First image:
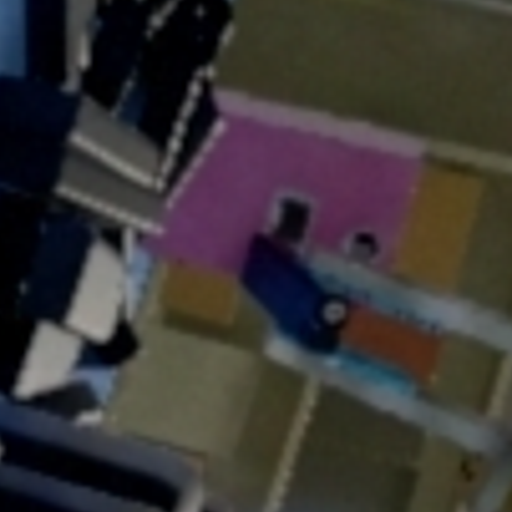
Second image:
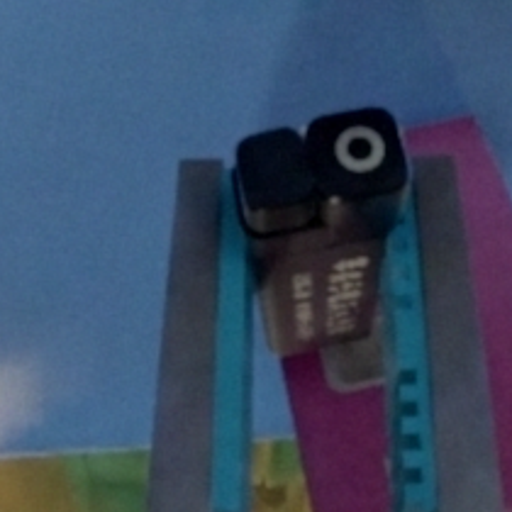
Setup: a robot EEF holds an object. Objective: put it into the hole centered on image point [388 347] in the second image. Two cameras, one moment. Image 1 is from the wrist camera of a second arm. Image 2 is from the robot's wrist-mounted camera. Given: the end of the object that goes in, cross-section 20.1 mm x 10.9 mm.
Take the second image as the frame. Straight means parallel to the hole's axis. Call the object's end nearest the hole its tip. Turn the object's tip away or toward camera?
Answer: toward
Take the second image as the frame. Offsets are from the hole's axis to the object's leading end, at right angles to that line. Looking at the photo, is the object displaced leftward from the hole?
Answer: Yes
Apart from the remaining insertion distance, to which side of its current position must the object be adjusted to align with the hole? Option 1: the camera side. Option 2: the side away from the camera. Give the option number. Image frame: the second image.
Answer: 1
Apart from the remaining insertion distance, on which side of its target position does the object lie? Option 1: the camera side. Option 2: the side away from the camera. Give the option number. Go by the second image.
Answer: 2
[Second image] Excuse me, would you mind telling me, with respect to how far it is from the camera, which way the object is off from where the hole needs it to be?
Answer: Too far from the camera
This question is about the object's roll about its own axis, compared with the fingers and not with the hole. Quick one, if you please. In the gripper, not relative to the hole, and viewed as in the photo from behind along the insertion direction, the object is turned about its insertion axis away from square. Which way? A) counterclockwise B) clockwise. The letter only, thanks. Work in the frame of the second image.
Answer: A
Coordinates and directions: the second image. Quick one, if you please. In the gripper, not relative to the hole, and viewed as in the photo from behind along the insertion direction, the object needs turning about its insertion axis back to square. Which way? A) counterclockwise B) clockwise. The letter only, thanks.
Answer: B
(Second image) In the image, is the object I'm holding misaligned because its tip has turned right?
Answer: No
